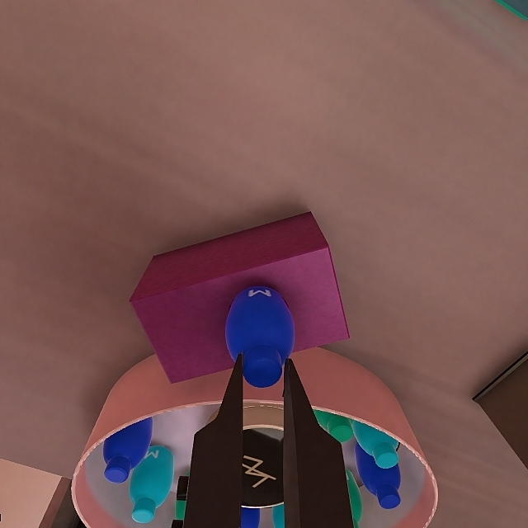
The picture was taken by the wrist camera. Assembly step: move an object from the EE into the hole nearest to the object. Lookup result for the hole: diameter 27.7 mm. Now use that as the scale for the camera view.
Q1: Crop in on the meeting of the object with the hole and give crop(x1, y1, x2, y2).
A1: crop(170, 230, 360, 420)
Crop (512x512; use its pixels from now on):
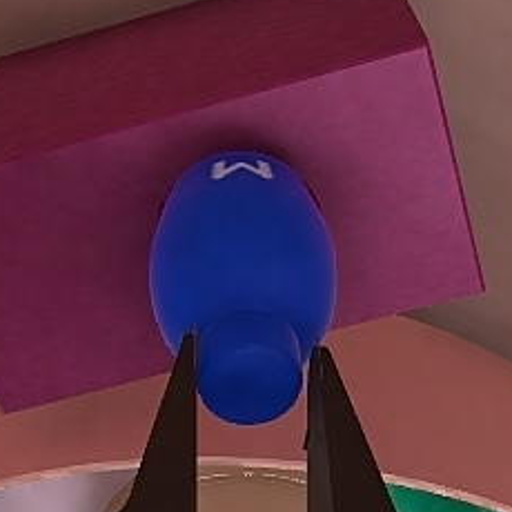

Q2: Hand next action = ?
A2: Shift the object 4.8 mm farther from the camera. Then push it straight in.

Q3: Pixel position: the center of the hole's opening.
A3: [240, 233]

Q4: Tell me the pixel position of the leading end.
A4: [238, 211]

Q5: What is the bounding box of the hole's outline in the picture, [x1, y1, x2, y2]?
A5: [154, 158, 324, 303]

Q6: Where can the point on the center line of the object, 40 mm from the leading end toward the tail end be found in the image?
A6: [250, 382]

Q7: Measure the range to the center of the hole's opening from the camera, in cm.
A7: 16.9 cm

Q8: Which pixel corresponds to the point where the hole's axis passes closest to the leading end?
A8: [240, 237]

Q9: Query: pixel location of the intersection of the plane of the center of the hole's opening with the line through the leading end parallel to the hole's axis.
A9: [238, 208]

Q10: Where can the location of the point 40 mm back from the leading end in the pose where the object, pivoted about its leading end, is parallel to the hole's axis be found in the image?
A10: [248, 379]

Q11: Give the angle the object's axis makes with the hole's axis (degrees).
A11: 1°
